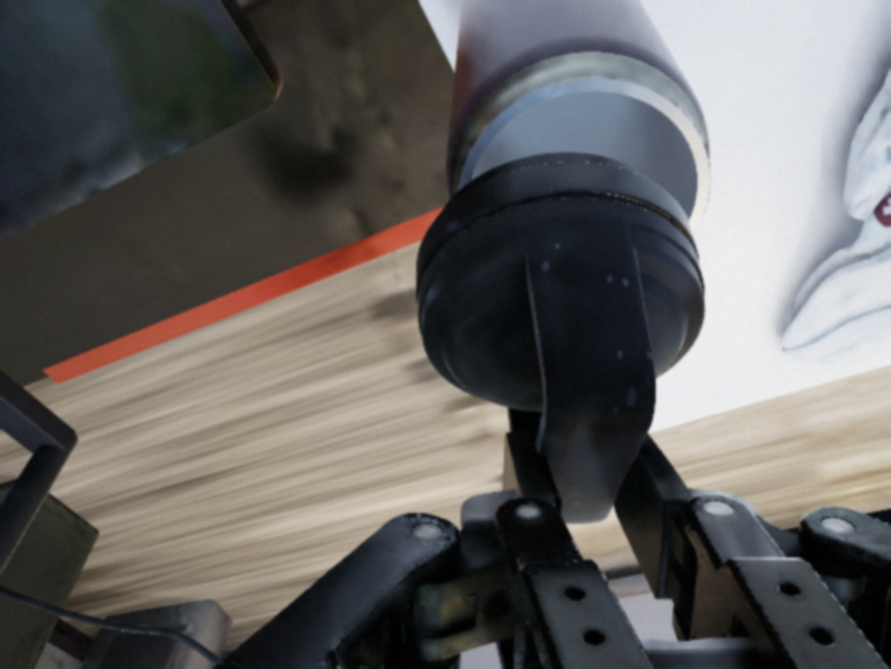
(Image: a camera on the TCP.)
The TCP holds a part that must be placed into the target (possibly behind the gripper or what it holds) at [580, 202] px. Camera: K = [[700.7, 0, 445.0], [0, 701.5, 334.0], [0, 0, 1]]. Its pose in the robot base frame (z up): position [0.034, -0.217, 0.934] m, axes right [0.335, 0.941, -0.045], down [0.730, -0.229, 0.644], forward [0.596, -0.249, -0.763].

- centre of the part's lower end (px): [548, 247]
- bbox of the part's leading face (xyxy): [430, 152, 670, 319]
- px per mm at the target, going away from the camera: 2.8
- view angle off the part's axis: 47°
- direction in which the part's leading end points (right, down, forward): [-0.01, -0.80, 0.59]
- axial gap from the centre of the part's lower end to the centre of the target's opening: 20.6 mm
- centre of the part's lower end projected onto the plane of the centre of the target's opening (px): [544, 211]
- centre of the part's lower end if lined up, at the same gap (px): [588, 238]

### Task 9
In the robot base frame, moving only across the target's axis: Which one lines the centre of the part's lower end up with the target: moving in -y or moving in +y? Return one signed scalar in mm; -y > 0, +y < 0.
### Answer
-11.6

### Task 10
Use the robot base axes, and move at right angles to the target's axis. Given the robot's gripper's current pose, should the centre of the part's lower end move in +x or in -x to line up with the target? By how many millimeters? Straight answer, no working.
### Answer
0.4 mm +x

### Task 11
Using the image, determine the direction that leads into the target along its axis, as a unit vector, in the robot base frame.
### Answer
[0.00, 0.00, -1.00]

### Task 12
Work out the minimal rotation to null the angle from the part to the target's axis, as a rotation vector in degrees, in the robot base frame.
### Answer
[-1, -14, 0]

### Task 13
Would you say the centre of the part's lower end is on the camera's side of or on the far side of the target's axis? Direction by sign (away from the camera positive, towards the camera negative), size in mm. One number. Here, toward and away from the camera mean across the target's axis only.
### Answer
0.7

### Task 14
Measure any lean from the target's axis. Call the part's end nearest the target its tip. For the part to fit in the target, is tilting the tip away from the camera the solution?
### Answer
Yes
